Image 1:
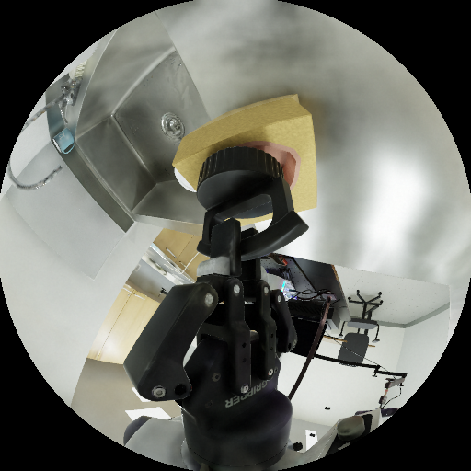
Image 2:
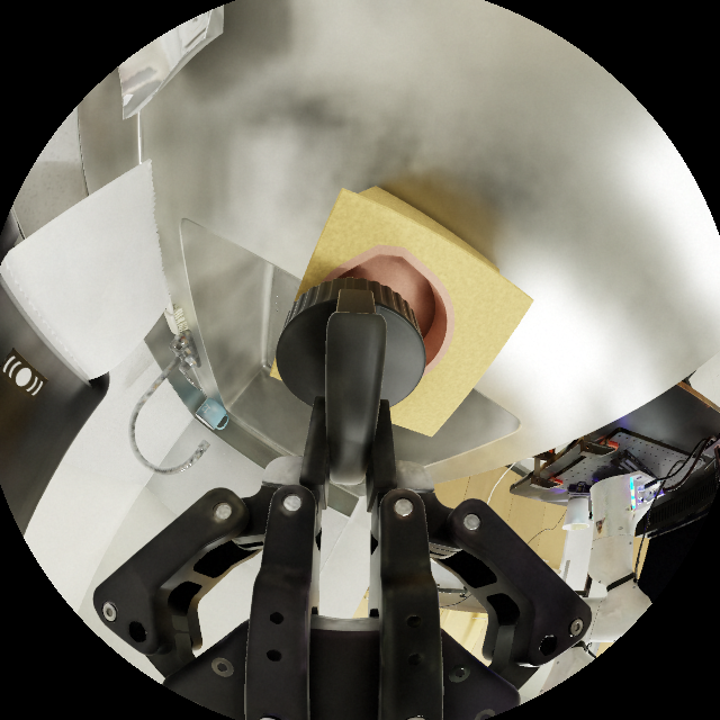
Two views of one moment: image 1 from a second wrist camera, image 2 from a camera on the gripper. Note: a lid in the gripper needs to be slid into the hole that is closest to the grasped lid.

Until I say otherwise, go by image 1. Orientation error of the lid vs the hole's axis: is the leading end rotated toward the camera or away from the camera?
toward
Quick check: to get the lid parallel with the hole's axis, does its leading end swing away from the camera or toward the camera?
away
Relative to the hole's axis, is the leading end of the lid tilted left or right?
right
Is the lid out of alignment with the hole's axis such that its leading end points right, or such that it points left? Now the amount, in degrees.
right, 6°
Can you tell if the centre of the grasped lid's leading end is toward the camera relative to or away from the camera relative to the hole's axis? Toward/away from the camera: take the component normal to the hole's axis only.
toward
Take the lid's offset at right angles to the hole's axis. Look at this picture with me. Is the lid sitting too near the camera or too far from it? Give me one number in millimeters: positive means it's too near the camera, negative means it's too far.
+10.1 mm
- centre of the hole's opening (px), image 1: (256, 179)
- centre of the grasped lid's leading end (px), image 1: (241, 178)
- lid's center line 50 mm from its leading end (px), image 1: (240, 235)
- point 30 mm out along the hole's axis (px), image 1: (261, 204)
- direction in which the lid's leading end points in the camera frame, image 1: [0.03, -0.94, 0.34]
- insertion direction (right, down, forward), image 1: [-0.05, -0.88, 0.48]
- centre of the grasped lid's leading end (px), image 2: (351, 340)
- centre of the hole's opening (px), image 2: (382, 328)
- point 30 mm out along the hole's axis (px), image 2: (384, 356)
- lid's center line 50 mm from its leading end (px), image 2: (348, 419)
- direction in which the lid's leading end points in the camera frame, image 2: [-0.01, -0.63, 0.77]
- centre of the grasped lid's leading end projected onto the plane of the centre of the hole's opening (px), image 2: (352, 334)
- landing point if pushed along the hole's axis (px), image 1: (241, 172)
